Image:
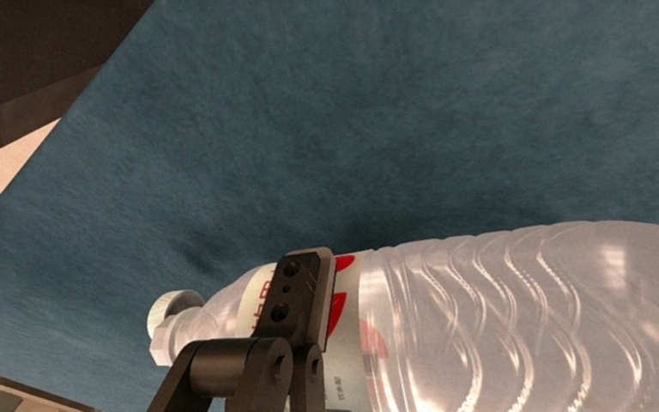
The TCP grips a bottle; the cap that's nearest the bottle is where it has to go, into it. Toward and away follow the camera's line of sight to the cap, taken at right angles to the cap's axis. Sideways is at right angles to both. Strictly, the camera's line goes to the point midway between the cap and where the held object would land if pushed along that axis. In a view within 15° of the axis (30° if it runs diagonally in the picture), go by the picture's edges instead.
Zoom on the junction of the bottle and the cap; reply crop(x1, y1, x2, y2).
crop(70, 192, 290, 412)
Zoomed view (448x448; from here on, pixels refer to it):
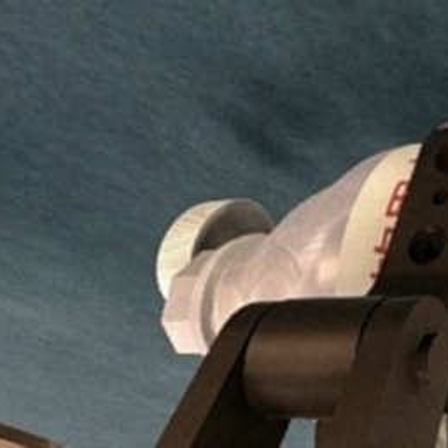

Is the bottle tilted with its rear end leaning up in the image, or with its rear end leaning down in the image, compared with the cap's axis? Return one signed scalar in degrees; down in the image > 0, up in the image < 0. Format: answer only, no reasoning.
-2

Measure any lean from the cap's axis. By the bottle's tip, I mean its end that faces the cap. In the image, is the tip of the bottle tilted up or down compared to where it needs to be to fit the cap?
down

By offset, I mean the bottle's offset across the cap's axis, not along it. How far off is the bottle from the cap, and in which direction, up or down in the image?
12 mm down

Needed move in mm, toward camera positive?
-10 mm
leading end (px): x=206, y=301
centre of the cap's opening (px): x=236, y=254
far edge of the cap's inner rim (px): x=271, y=255
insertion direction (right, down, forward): [-0.94, 0.15, 0.32]
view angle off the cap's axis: 44 degrees
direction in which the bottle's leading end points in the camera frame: [-0.93, 0.18, 0.31]
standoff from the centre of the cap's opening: 2 mm
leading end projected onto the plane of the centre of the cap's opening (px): x=199, y=301
